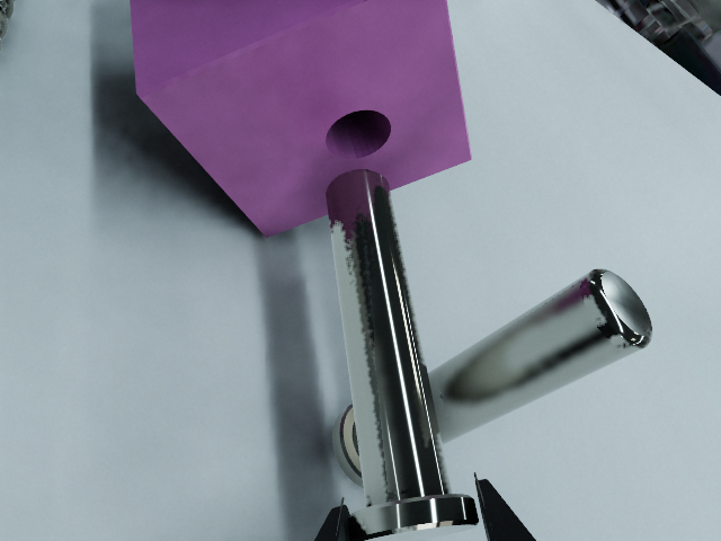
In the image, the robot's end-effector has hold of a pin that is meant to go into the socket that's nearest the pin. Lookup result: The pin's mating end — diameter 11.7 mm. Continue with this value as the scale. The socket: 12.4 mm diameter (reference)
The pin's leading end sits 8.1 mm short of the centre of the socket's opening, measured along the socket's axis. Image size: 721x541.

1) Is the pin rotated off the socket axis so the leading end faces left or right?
Right

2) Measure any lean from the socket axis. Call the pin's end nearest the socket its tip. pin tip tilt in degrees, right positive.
6

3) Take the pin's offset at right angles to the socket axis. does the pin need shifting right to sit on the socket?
yes

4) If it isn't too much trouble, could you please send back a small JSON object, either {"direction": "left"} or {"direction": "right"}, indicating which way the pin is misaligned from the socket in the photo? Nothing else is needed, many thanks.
{"direction": "left"}

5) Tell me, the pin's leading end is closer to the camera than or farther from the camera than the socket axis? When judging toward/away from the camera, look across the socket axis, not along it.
Farther

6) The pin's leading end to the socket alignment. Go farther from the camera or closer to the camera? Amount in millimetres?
3.9 mm closer

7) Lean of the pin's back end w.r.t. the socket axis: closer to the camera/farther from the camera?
Closer

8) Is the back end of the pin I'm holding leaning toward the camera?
Yes.

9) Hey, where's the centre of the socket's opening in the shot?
(358, 135)

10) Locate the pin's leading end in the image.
(356, 187)

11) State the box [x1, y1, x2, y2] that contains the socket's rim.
[325, 110, 391, 158]

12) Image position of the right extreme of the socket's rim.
(390, 125)

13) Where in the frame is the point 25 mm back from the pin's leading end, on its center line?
(377, 308)

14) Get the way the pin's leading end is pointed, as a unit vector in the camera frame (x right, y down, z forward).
[-0.13, -0.85, 0.51]

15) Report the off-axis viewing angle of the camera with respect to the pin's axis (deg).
51

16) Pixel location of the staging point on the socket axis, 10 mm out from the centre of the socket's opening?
(372, 177)

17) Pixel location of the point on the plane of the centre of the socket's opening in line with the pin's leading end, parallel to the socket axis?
(346, 154)
